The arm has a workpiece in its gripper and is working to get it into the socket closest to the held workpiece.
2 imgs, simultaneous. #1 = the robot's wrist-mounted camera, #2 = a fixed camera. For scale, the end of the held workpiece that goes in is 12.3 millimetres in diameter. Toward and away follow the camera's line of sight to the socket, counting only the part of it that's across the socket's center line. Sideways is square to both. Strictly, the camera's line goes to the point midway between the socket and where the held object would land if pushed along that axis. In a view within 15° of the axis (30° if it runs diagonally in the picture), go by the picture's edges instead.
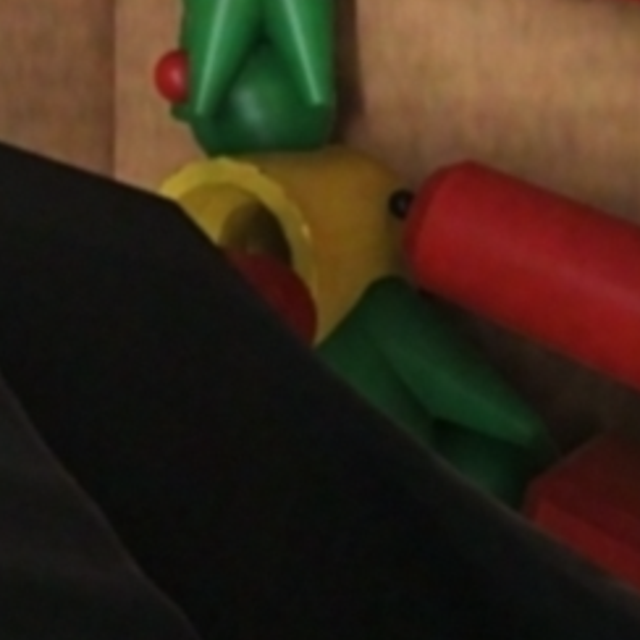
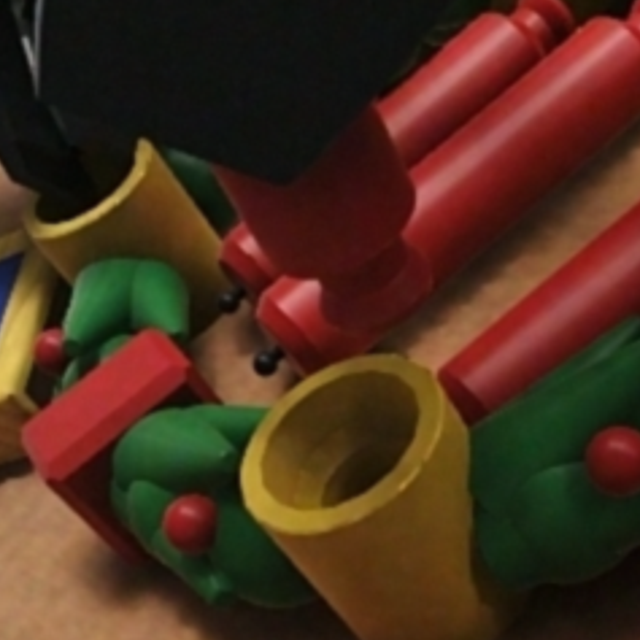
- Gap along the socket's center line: 9.2 mm
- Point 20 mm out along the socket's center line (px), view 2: (241, 306)

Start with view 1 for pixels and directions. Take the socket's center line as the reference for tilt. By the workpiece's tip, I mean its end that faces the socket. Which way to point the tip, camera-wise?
Toward the camera.

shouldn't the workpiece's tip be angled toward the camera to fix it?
yes

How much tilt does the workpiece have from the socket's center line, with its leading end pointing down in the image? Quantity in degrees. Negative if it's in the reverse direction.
-1
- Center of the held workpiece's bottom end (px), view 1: (268, 314)
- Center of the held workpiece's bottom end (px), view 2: (382, 300)
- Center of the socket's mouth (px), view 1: (221, 265)
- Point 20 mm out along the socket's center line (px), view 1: (108, 290)
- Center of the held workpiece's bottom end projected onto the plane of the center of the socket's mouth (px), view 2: (420, 360)

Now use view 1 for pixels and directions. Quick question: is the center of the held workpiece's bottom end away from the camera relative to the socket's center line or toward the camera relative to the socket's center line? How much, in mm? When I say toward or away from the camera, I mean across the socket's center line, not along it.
10.6 mm toward

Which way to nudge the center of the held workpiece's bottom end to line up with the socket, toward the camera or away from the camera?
Away
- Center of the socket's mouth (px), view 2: (338, 438)
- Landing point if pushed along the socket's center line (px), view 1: (315, 300)
